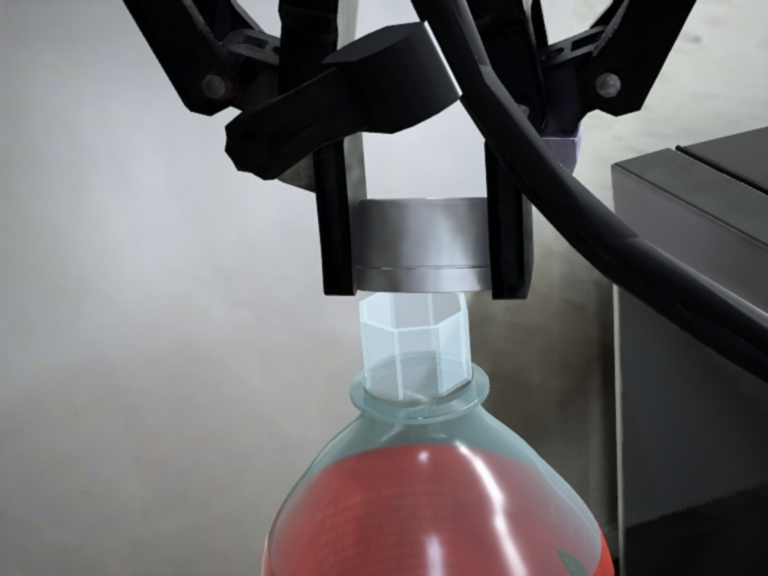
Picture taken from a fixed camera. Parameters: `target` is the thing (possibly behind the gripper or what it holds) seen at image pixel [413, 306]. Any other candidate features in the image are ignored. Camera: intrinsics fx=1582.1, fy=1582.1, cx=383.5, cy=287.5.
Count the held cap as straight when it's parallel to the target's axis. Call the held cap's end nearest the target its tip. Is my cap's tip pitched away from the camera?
No.
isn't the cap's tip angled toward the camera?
yes
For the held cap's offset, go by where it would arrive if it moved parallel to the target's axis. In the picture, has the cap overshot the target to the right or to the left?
It has overshot to the right.
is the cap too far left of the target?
no
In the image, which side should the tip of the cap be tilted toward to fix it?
Right
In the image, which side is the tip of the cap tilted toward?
Left
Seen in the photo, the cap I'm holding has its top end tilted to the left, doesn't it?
No
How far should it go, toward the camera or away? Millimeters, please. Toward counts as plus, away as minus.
-3.8 mm
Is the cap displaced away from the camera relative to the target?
No
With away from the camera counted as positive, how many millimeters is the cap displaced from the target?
-3.8 mm
